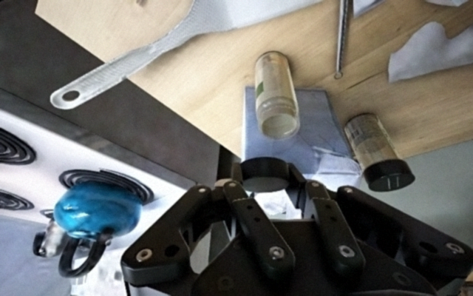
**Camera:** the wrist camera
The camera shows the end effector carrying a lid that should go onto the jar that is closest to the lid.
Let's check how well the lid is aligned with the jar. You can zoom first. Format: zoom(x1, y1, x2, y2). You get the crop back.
zoom(210, 100, 320, 210)
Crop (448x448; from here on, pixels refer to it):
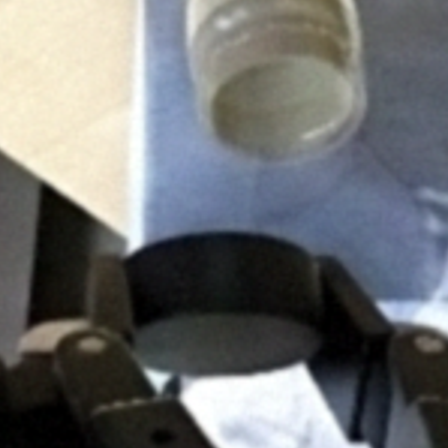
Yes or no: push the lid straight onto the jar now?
No. Swing the lid's rear end 8° toward the camera, pivoting on its leading end. Move the lid 17.0 mm right and 8.1 mm toward the camera. Then slide it straight on.
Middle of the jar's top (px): (280, 115)
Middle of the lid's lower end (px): (215, 275)
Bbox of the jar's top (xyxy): [198, 53, 365, 167]
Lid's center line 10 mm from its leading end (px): (218, 321)
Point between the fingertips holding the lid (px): (206, 293)
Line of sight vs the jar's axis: 47°
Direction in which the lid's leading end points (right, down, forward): [0.01, -0.87, 0.49]
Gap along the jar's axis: 35.3 mm
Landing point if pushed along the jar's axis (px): (208, 146)
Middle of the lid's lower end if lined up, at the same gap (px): (298, 247)
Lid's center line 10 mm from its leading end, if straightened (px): (217, 318)
